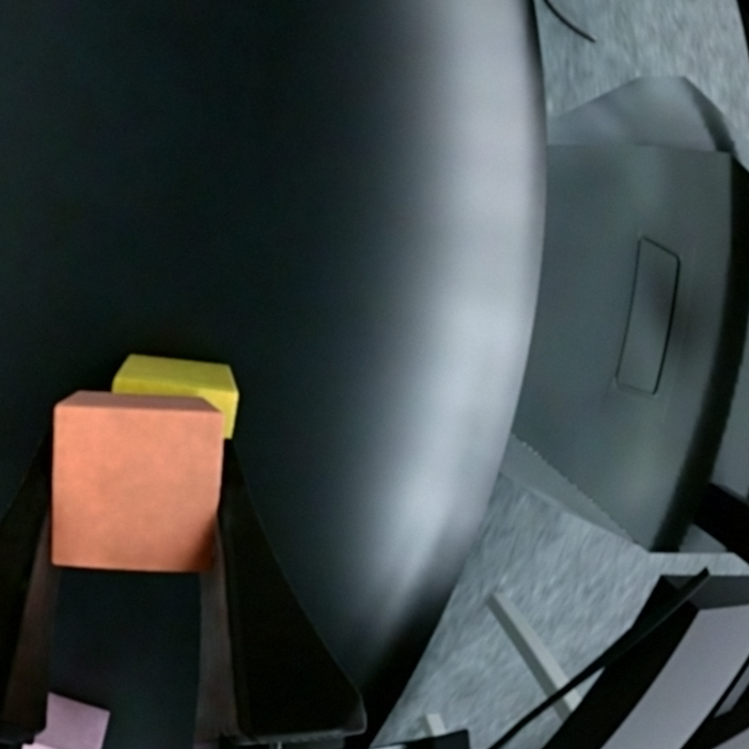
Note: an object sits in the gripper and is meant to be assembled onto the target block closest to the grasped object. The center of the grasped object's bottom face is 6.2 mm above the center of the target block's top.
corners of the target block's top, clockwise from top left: (111, 376), (238, 392), (219, 505), (101, 489)
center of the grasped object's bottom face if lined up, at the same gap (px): (166, 451)
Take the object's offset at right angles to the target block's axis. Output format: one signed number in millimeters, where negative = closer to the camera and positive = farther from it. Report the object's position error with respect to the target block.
3.7
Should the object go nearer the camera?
Yes
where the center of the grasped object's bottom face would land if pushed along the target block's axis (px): (140, 449)
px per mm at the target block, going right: 3.6
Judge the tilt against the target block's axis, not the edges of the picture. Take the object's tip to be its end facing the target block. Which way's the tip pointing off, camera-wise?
Away from the camera.
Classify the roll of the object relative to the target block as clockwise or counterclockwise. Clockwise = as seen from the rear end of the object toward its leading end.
counterclockwise
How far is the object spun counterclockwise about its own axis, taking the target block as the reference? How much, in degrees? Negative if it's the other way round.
4
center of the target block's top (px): (167, 443)
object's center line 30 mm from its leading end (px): (136, 487)
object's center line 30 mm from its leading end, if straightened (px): (122, 509)
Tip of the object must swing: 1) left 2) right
2
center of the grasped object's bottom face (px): (137, 457)
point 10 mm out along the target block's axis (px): (165, 456)
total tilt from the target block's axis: 12°
